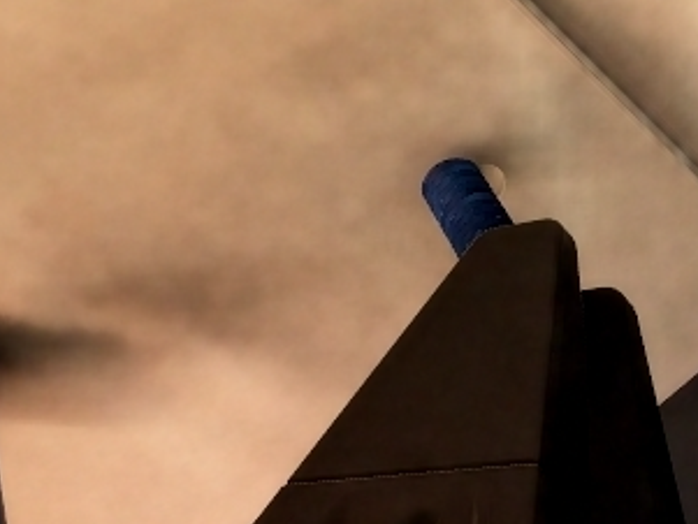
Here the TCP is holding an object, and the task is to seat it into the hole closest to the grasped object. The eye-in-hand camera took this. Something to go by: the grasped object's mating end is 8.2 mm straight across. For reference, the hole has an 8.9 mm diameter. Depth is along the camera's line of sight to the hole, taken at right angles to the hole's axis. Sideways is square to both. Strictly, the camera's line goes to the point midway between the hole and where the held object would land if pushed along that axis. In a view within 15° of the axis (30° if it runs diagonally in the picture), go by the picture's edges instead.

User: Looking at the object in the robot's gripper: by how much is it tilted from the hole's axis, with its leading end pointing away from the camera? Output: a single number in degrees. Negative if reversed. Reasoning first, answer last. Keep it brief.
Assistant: Leading end at (450, 181)
10 mm back along its center line: (477, 226)
If it were straight, that would be at (480, 232)
The difference has a component of 5.9 px closer to the camera
At about 5.13 px/mm, that's 5.9 / 5.13 = 1.2 mm
Its tail end leans asin(1.2 / 10) = 7° that way, so its leading end points farther from the camera
So: 7
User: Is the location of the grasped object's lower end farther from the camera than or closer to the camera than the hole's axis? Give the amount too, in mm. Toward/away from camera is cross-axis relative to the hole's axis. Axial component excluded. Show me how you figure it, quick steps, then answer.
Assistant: Leading end at (450, 181), hole at (474, 191)
Gap along the axis ≈ 2.0 mm
Pushed straight in, it lands at (444, 172)
Its miss has a component of 31.5 px closer to the camera
Scale that way ≈ 4.99 px/mm
Offset = 31.5 / 4.99 = 6.3 mm
So: Closer, 6.3 mm
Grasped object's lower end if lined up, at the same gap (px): (479, 200)
